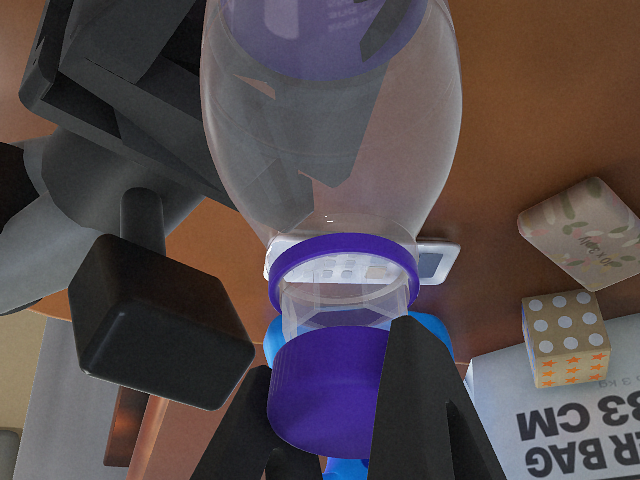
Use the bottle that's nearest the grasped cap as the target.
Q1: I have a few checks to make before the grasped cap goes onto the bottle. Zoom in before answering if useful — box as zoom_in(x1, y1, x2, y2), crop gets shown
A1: zoom_in(220, 240, 460, 480)
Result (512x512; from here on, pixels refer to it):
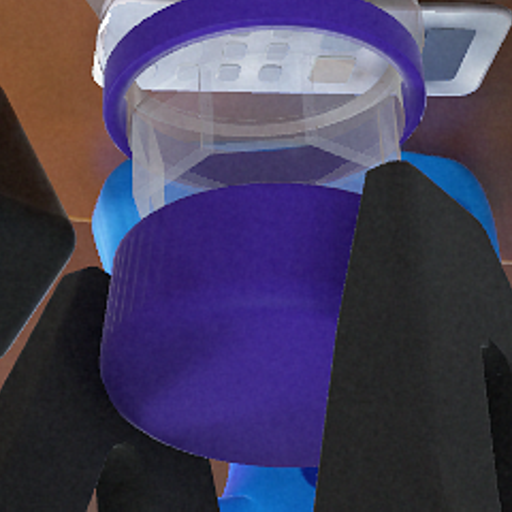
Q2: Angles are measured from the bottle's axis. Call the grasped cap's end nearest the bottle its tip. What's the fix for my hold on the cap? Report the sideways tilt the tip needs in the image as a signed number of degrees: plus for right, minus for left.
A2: -4.4°
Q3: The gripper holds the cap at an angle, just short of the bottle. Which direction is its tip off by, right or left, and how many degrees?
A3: Right, 4.4 degrees
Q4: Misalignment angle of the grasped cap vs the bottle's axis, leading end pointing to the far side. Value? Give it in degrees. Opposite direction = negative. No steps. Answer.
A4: 5.2
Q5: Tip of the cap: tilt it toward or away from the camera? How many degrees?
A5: Toward, 5.2°
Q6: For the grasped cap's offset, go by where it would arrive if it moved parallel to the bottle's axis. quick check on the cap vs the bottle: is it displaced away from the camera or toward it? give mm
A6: away from the camera, 4.5 mm
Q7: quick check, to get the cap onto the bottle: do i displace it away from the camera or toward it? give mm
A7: toward the camera, 4.5 mm
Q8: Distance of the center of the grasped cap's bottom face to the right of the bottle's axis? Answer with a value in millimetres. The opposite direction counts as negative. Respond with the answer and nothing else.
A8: 0.4
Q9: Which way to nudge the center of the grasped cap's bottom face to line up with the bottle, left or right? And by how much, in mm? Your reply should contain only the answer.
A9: Left, 0.4 mm
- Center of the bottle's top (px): x=272, y=210
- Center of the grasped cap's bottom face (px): x=281, y=277
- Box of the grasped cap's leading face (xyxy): [112, 180, 452, 358]
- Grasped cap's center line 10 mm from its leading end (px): x=280, y=382
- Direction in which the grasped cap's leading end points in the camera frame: [0.04, -0.75, 0.66]
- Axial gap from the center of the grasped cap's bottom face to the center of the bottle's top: 4.2 mm
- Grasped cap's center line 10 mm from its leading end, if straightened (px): x=289, y=386
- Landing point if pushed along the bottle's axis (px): x=278, y=233
